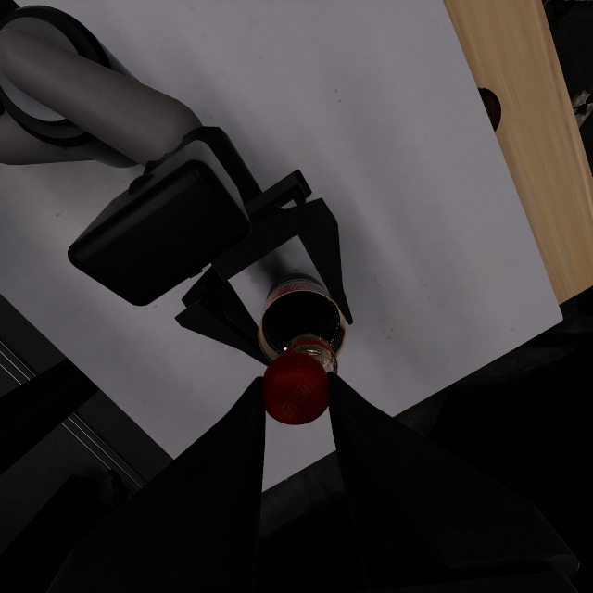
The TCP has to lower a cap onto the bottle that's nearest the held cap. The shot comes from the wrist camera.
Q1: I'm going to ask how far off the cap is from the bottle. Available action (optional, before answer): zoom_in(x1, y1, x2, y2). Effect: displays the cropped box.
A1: zoom_in(220, 310, 370, 460)
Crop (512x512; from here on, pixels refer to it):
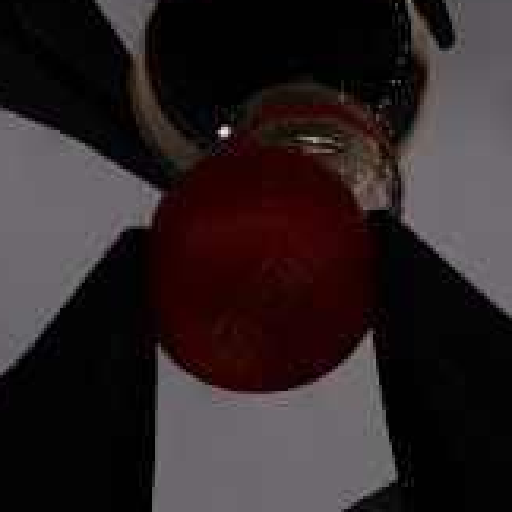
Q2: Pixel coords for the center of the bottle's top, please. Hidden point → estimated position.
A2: (313, 247)
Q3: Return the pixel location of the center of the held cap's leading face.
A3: (258, 241)
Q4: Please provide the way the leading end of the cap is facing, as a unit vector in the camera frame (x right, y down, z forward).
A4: [-0.06, -0.29, 0.96]
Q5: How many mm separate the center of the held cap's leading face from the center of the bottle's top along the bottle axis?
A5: 1.2 mm
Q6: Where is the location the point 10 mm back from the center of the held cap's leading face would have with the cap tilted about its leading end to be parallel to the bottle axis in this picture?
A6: (261, 288)
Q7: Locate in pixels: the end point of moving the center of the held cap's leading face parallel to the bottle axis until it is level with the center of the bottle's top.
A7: (257, 235)
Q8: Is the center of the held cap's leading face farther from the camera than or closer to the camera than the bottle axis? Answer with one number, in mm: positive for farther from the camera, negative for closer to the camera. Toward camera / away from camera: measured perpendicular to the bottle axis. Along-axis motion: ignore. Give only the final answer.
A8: -2.9
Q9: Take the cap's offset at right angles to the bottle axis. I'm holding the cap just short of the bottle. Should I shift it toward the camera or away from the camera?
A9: I should shift it away from the camera.
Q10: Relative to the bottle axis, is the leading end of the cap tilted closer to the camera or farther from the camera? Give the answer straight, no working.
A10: Closer
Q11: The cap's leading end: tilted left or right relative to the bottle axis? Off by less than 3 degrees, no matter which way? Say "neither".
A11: neither
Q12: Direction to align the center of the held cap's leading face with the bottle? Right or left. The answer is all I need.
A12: Right
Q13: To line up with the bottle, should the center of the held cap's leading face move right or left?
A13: Right
